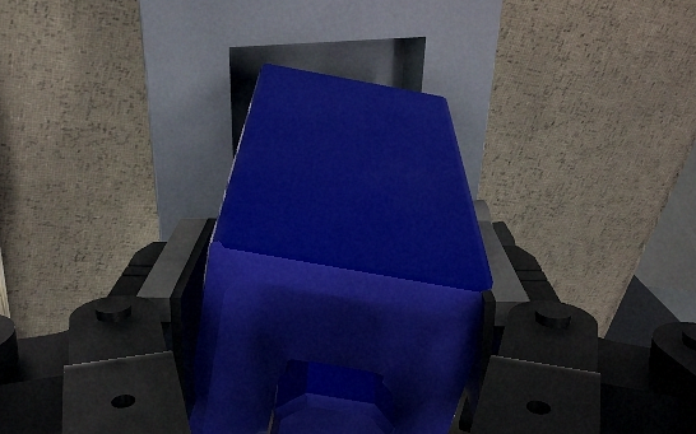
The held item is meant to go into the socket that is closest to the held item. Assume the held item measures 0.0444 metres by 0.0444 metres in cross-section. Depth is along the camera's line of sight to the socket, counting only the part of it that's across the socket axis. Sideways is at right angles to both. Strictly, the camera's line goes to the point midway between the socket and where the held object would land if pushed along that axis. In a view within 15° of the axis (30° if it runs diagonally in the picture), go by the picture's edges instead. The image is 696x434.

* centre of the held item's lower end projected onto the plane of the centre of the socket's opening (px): (326,142)
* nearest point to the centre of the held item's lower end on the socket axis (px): (338,152)
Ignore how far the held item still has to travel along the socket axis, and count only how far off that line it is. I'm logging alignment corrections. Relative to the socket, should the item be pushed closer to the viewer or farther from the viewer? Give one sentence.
It should be pushed closer to the viewer.
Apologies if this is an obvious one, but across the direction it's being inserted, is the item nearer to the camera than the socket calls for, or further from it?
further
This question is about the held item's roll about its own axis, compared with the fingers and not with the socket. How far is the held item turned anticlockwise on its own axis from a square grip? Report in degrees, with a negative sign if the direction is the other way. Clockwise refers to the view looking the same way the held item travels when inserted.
-10.6
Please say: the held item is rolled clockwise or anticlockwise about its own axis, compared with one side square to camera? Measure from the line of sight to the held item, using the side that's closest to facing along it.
clockwise
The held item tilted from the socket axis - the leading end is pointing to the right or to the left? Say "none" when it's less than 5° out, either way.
right
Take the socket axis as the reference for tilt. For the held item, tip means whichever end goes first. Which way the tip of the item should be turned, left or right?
It should be turned to the left.
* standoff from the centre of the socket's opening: 11.2 mm
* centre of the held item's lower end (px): (337,161)
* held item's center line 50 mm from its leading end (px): (332,279)
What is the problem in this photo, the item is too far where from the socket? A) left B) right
A
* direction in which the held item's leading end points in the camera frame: [0.03, -0.47, 0.88]
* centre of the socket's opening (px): (327,133)
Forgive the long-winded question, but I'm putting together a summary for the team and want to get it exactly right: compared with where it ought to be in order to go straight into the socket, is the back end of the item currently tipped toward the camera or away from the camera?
Toward
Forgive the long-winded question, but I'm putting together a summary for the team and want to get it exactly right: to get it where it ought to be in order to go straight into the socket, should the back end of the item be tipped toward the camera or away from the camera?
Away
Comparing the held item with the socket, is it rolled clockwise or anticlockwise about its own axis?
clockwise
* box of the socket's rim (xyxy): [227, 35, 426, 225]
